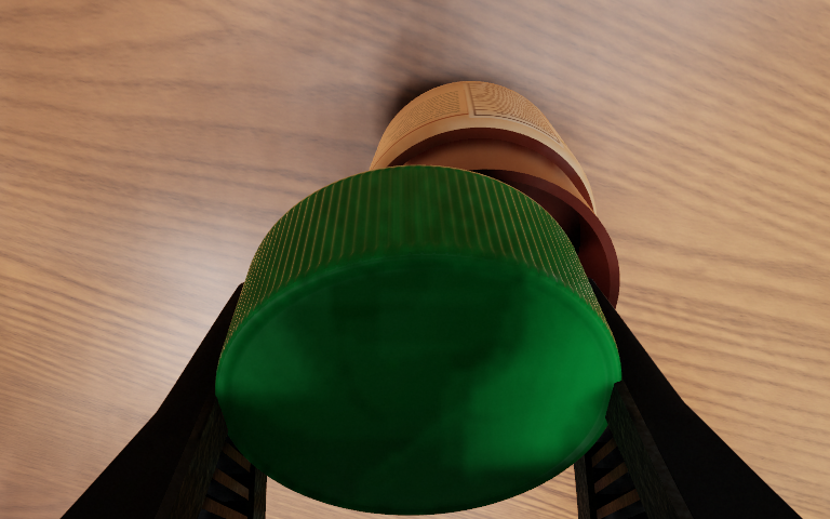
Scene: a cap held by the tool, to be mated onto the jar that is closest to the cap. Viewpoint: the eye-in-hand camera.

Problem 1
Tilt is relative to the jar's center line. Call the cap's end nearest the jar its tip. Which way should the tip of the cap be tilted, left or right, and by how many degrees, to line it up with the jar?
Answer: Right, 4 degrees

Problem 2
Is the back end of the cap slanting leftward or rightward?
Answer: It slants rightward.

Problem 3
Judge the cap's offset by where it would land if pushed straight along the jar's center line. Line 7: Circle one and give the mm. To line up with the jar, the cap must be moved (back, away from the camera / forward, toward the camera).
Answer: Back, away from the camera, 1 mm

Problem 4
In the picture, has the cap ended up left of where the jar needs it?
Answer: Yes

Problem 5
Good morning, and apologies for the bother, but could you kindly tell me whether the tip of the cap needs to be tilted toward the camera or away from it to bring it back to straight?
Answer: Away

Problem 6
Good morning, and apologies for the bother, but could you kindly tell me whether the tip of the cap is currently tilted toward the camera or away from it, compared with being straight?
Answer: Toward

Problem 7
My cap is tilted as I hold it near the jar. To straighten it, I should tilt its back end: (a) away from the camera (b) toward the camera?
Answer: b
